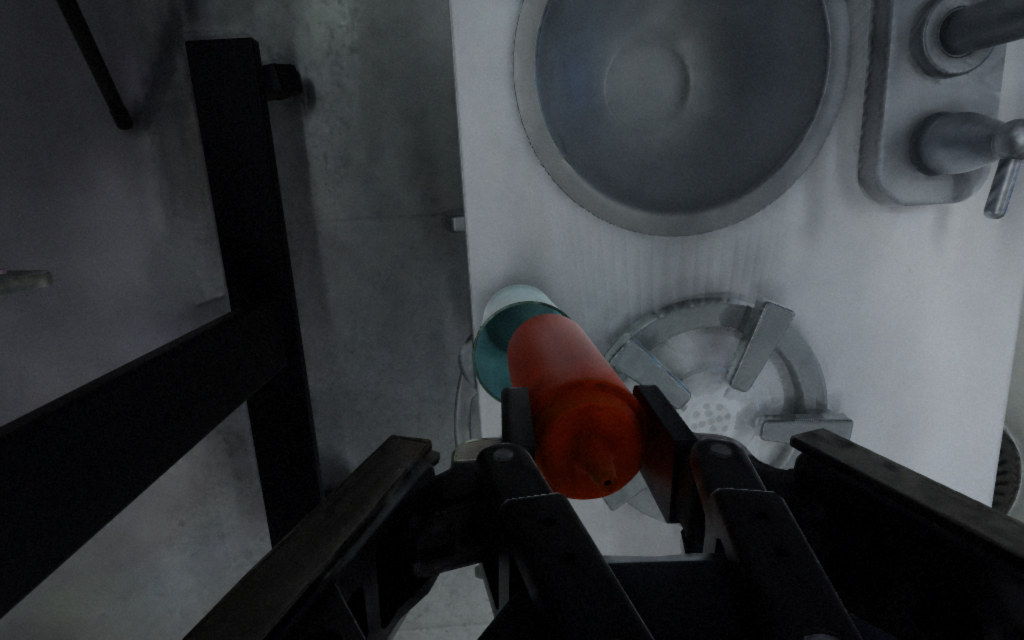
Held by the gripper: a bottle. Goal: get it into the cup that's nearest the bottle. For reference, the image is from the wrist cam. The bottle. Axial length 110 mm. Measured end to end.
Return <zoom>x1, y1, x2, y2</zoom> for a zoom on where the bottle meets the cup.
<zoom>400, 220, 710, 530</zoom>
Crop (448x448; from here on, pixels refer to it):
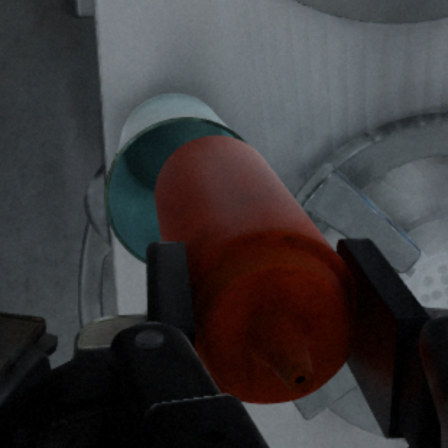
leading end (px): [214, 193]
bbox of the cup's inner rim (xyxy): [108, 121, 263, 269]
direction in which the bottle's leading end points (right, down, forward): [-0.06, -0.23, 0.97]
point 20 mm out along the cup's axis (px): [191, 218]
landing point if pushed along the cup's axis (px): [212, 187]
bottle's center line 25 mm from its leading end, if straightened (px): [224, 221]
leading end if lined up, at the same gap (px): [187, 202]
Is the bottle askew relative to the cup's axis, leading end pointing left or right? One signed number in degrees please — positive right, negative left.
-1
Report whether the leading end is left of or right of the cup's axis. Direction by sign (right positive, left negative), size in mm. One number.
8.2
